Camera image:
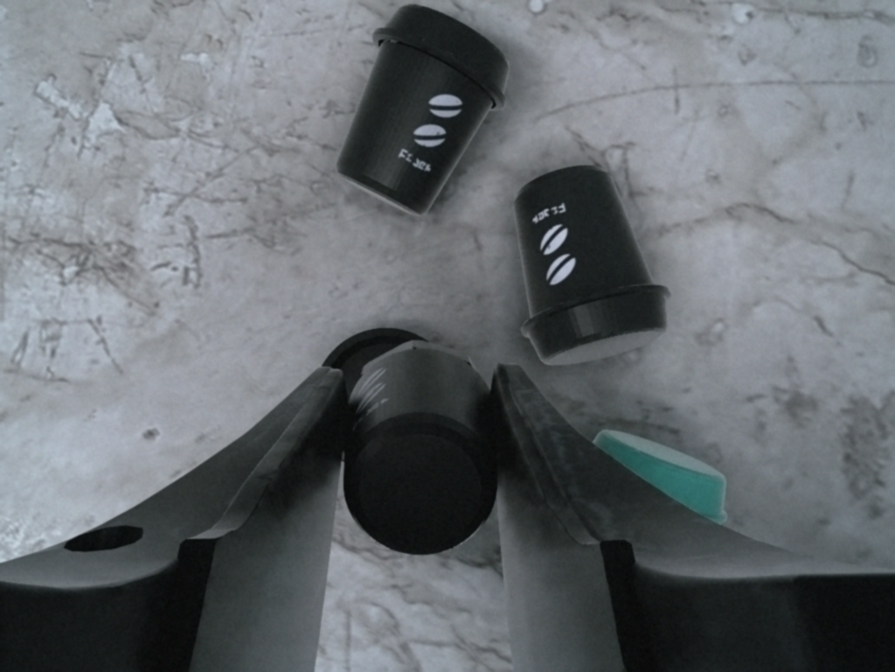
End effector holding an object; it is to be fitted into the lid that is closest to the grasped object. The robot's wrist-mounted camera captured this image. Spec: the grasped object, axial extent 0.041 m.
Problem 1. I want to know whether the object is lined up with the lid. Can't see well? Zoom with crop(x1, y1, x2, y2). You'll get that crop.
crop(270, 240, 620, 590)
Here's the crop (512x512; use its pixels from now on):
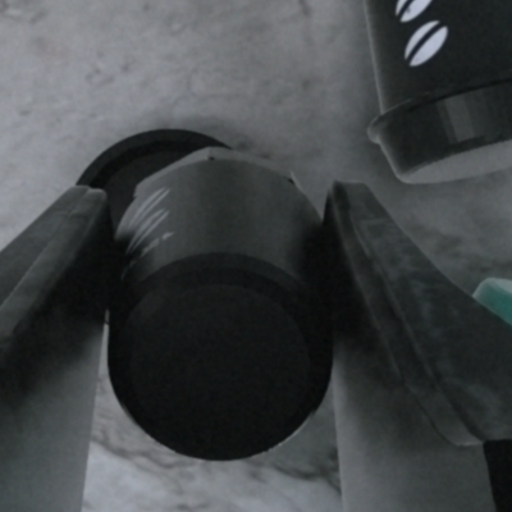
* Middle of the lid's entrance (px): [169, 236]
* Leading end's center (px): [222, 245]
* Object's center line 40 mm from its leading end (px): [220, 363]
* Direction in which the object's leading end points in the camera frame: [-0.03, -0.24, 0.97]
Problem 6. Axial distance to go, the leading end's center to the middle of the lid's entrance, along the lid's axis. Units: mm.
Hard to tell when looking along the axis: probably 10 to 30 mm. A side view would help.
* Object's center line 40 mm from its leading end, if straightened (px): [223, 252]
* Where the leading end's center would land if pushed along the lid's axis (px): [222, 242]
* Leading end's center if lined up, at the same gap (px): [162, 237]
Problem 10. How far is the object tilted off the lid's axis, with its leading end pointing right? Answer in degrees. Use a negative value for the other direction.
0
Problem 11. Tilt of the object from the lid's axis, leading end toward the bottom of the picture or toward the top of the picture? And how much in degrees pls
Up, 18°
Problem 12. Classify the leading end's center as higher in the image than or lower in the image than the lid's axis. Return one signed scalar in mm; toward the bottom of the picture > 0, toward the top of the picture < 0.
1.1
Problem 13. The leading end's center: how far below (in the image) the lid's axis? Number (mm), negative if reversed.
1.1
